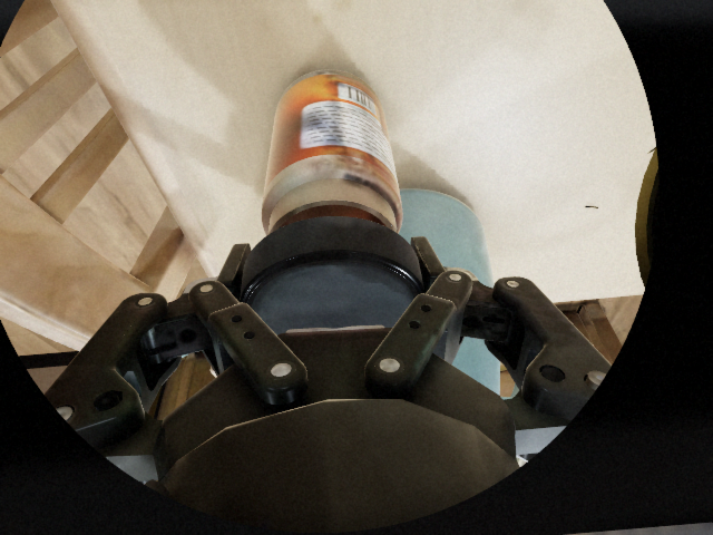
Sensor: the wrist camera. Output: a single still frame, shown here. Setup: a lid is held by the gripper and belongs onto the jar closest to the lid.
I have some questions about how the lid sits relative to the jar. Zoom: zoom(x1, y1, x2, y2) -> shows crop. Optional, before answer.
zoom(130, 110, 460, 440)
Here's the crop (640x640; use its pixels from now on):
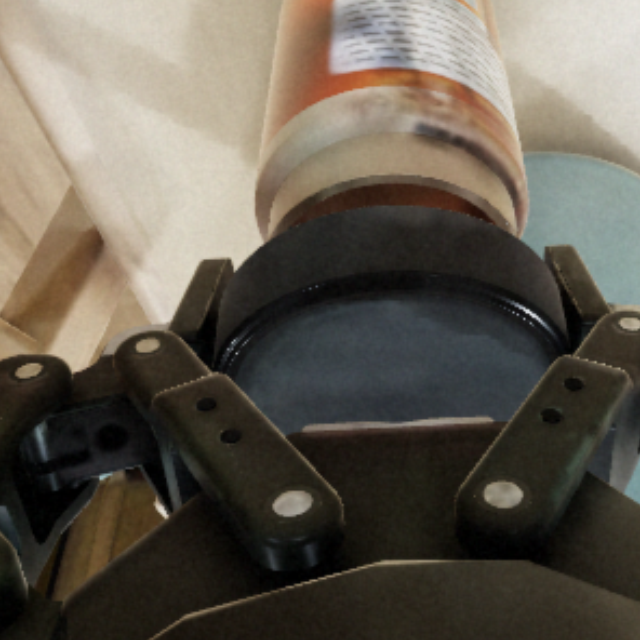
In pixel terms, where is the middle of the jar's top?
(394, 272)
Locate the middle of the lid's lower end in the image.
(392, 329)
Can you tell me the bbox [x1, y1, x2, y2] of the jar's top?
[263, 173, 522, 350]
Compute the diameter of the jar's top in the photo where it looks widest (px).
259
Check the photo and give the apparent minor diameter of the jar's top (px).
176
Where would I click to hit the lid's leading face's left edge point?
(221, 336)
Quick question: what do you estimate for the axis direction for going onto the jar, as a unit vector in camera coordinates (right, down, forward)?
[-0.05, -0.76, 0.65]
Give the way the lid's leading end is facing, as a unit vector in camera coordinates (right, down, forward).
[-0.07, -0.76, 0.64]
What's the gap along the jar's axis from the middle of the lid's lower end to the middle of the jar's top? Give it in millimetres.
31.0 mm
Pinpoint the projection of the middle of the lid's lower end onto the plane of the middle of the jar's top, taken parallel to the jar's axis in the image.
(390, 231)
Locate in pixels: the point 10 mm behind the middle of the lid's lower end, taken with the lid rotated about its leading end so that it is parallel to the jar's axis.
(393, 366)
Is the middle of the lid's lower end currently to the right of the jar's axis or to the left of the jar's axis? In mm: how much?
0.7 mm left
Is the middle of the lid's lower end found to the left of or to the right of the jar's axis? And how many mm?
0.7 mm left
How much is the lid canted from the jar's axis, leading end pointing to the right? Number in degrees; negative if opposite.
-1
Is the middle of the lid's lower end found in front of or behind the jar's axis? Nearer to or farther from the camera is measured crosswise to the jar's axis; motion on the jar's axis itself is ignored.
in front
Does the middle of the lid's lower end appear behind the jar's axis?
no
